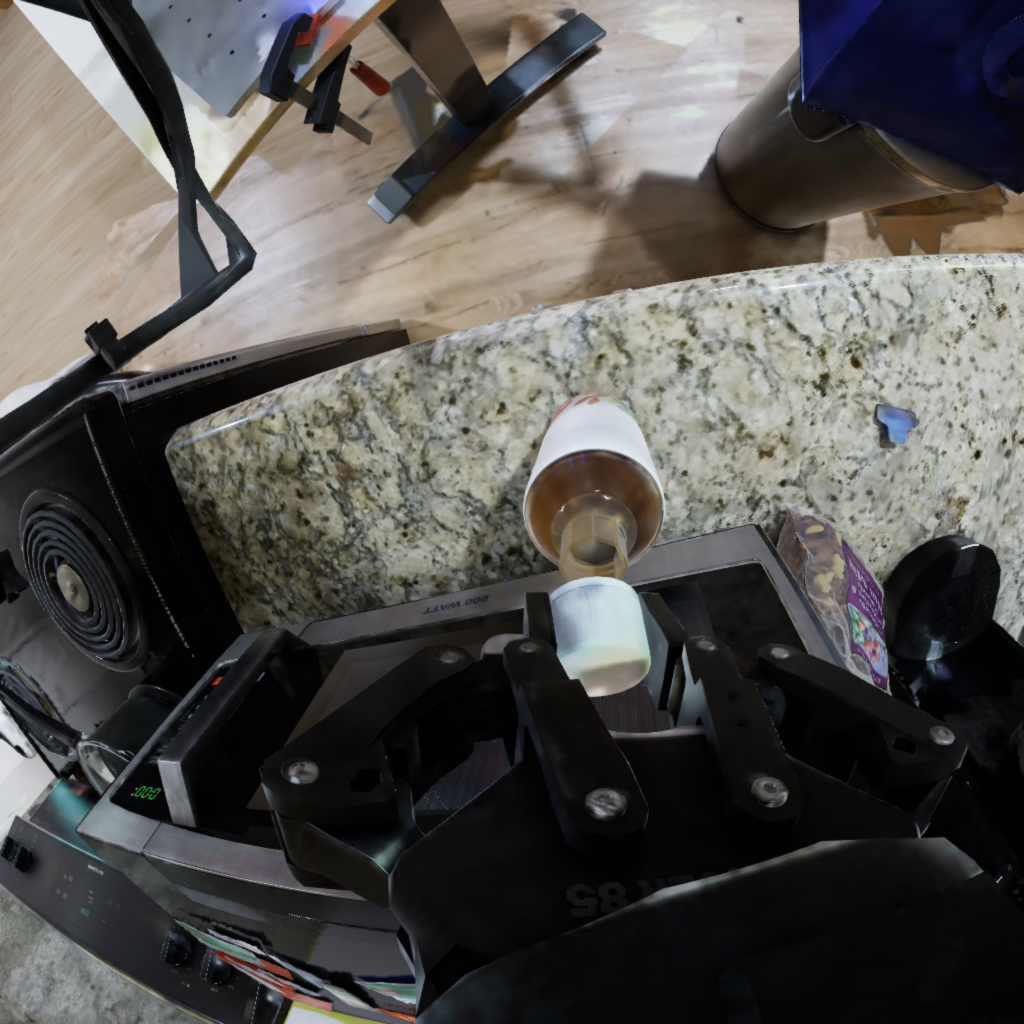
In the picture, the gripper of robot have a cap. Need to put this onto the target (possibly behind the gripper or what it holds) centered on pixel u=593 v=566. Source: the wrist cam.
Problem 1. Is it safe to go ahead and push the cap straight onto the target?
No. Swing the cap's tail end 5° left and 19° to the near side, pivoting on its leading end. Then slide it straight on.
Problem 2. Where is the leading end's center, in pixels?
[592, 608]
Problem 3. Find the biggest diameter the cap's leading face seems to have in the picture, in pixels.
95
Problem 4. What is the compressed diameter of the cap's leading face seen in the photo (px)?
59
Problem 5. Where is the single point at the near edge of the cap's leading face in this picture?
[593, 576]
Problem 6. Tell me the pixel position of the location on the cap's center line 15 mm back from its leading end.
[596, 647]
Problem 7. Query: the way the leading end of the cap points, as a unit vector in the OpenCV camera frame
[0.01, -0.66, 0.75]
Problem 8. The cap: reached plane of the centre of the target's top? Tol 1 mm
No
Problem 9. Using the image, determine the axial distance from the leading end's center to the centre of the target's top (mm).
28
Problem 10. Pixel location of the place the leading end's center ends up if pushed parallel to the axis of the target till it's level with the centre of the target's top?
[592, 565]
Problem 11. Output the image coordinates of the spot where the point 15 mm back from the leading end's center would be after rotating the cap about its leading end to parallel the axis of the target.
[591, 636]
